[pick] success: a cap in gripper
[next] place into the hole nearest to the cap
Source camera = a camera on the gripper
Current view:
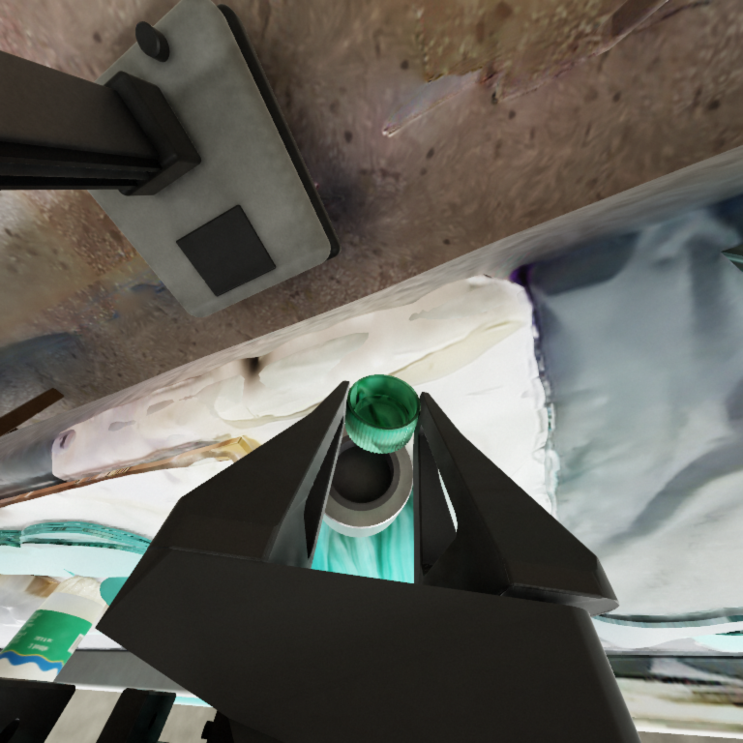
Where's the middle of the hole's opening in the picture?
(361, 468)
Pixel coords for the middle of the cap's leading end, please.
(379, 424)
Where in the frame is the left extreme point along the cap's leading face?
(345, 417)
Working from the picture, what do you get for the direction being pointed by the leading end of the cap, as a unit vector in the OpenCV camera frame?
[-0.11, 0.74, 0.67]
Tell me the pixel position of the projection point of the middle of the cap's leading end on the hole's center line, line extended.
(364, 445)
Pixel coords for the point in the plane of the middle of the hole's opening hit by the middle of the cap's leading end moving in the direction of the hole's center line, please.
(373, 449)
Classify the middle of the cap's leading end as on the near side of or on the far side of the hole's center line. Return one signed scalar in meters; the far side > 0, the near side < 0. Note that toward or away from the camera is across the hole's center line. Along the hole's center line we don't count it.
0.0114
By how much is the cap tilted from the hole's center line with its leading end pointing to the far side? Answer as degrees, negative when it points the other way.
-9.0
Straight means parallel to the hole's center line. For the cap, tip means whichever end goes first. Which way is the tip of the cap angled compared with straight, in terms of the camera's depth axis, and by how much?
Toward the camera, 9.0°
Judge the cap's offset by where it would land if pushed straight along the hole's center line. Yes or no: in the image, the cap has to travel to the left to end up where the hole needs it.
Yes
